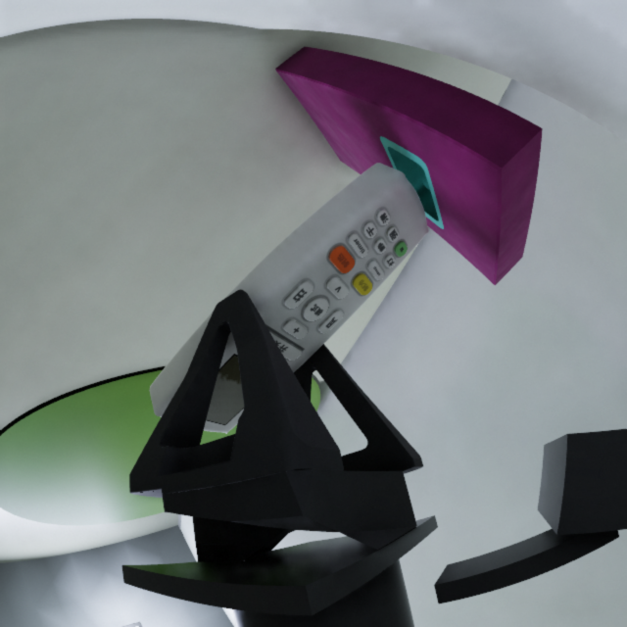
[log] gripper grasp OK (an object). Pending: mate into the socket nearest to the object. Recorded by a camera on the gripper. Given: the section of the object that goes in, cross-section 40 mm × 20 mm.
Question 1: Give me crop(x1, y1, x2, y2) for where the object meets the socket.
crop(170, 110, 500, 440)
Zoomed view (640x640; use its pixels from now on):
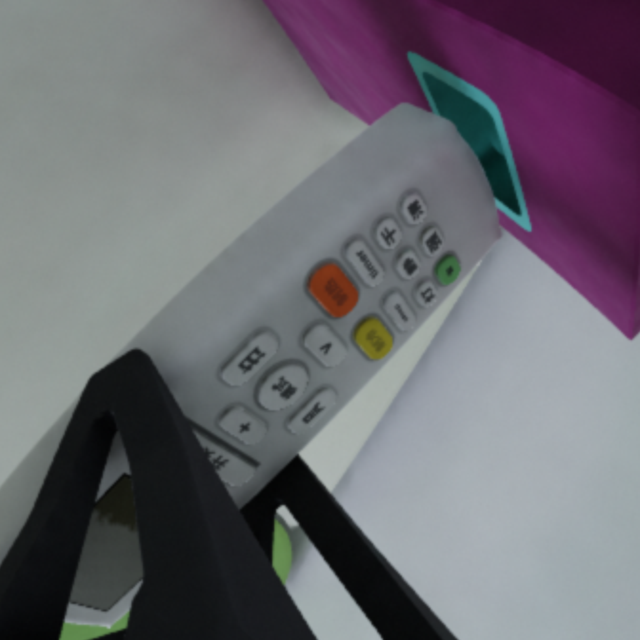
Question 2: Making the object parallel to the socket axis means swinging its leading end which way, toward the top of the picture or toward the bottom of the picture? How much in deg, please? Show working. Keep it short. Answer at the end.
Leading end at (462, 163)
50 mm back along its center line: (309, 311)
If it were straight, that would be at (306, 307)
The difference has a component of 5.5 px toward the bottom of the picture
At about 4.41 px/mm, that's 5.5 / 4.41 = 1.2 mm
Its tail end leans asin(1.2 / 50) = 1° that way, so its leading end points toward the top of the picture
Answer: Down, 1°
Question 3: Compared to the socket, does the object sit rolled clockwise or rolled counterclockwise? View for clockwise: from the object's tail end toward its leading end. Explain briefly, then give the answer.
Across its leading end, its midline runs from (435, 150) to (491, 178)
Matched to the socket, that would run from (433, 146) to (493, 183)
So it's rolled about 9° counterclockwise
Answer: Counterclockwise
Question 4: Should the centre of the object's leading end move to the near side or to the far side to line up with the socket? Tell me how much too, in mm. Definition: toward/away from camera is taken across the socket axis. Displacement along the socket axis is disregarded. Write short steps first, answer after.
Leading end at (462, 163), socket at (476, 147)
Gap along the axis ≈ 5.0 mm
Pushed straight in, it lands at (477, 150)
Its miss has a component of 1.1 px to the far side
Scale that way ≈ 1.3 px/mm
Offset = 1.1 / 1.3 = 0.8 mm
Answer: Near side, 0.8 mm
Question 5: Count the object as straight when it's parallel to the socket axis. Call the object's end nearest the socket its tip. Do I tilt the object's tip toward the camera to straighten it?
Yes.
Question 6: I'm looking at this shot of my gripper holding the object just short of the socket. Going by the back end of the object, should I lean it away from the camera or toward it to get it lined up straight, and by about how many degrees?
Away from the camera, 5°
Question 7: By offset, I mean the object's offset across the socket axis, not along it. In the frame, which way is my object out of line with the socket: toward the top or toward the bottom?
bottom
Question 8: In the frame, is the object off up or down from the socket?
down
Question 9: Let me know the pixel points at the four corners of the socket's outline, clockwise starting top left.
(418, 67), (491, 110), (523, 220), (464, 174)
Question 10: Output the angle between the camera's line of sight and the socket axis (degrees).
72°
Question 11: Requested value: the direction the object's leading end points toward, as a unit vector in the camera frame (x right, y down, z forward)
[0.71, -0.70, -0.10]
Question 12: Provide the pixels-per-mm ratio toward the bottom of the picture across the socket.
4.3
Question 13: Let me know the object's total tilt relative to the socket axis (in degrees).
5°
